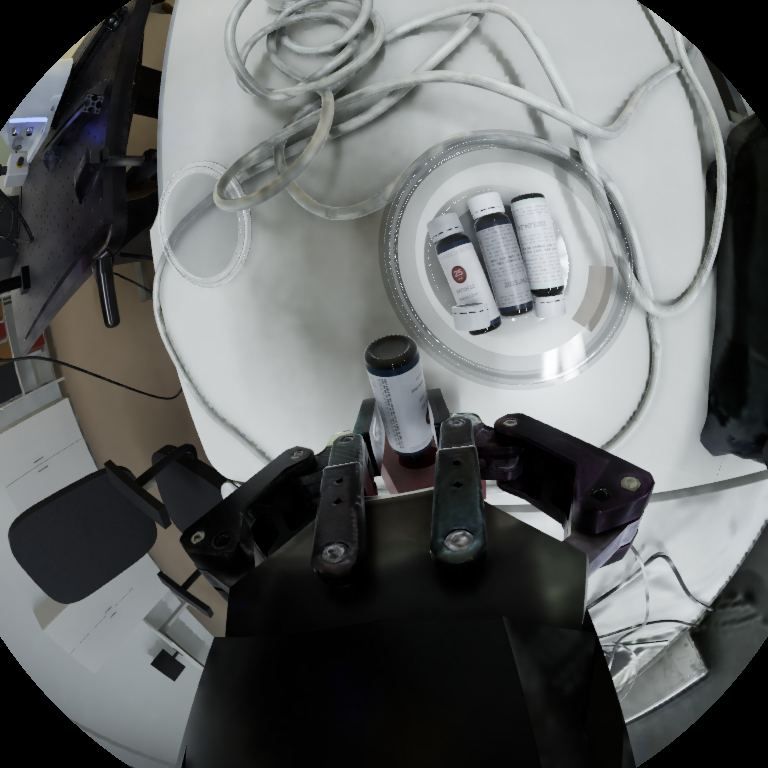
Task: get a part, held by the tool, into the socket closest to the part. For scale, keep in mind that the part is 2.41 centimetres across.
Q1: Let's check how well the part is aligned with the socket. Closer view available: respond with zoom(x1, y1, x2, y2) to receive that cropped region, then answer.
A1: zoom(300, 320, 520, 540)
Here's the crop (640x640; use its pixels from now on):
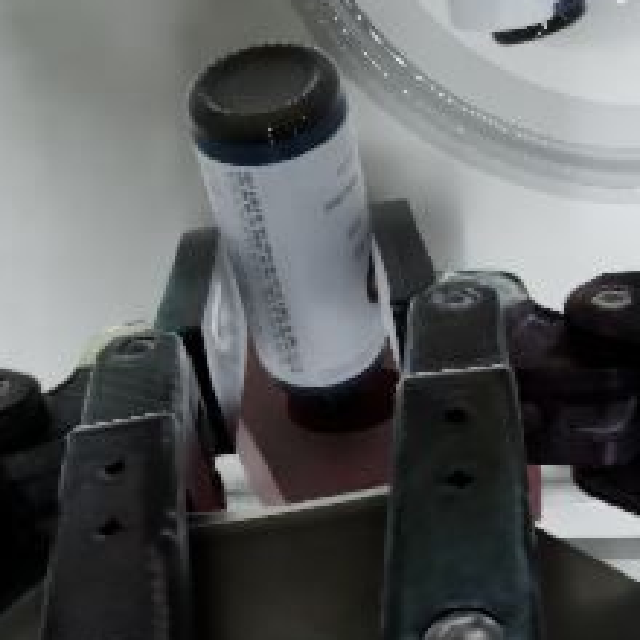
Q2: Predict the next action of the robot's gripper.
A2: Tilt the part's back end 20° away from the camera, pivoting on its leading end. Shift the part 3 mm right. Then guide it straight in.
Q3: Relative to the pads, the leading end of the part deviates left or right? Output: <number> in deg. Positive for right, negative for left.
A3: 0
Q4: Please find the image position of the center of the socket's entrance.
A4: (347, 398)
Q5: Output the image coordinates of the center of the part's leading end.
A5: (331, 381)
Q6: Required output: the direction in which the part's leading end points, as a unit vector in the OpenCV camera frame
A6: [0.21, 0.76, 0.61]
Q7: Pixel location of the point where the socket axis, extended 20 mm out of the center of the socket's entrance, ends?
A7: (332, 309)
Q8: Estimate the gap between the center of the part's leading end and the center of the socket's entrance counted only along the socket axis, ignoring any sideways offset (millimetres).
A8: 5 mm
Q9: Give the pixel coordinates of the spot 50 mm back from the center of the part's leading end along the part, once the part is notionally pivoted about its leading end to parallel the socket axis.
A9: (287, 136)
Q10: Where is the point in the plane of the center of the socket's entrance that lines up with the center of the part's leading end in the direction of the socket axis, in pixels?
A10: (335, 401)
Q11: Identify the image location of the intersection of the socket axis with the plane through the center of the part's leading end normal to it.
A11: (344, 378)
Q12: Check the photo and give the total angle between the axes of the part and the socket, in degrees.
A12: 20°
